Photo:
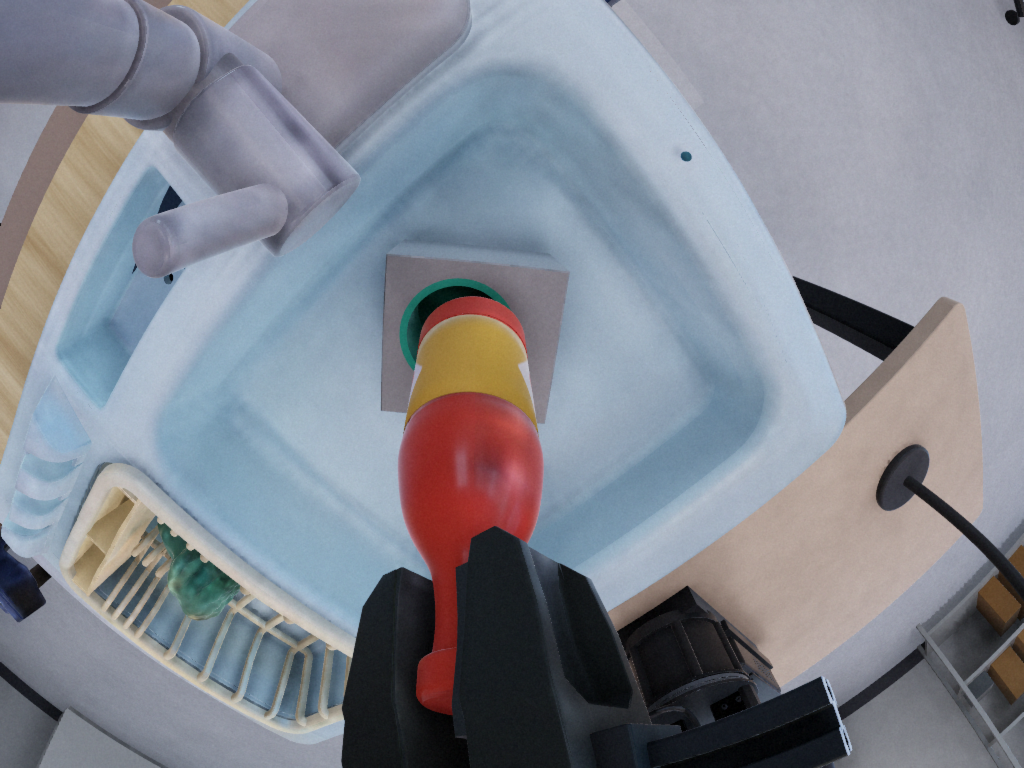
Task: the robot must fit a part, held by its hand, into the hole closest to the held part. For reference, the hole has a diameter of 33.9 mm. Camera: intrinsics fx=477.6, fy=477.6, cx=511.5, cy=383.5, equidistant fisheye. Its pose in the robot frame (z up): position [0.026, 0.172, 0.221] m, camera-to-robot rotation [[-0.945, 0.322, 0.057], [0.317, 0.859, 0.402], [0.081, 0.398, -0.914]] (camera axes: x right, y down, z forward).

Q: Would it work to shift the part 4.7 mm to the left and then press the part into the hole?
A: Not yet. Swing the part's back end 13° toward the viewer, pivoting on its leading end. Then make that move, and guide it straight in.
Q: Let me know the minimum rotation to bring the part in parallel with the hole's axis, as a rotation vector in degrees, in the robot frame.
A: [12, -5, 0]
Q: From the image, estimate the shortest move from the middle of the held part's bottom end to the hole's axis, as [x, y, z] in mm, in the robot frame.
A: [4.5, -1.4, 0.0]
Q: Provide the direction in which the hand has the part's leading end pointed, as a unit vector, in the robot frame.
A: [-0.09, -0.21, -0.97]
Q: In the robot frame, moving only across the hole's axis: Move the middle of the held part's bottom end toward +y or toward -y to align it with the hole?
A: -y
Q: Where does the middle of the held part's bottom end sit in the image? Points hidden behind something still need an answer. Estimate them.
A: (472, 341)
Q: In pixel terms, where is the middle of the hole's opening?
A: (458, 336)
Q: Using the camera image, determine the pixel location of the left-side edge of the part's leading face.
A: (420, 339)
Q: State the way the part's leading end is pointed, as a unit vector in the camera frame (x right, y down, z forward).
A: [-0.06, -0.60, 0.80]
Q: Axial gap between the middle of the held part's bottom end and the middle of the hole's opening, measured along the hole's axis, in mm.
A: 5.5 mm
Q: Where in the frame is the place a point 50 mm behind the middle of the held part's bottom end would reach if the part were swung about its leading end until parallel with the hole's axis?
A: (473, 412)
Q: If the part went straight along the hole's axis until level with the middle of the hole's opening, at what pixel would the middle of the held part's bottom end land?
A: (472, 335)
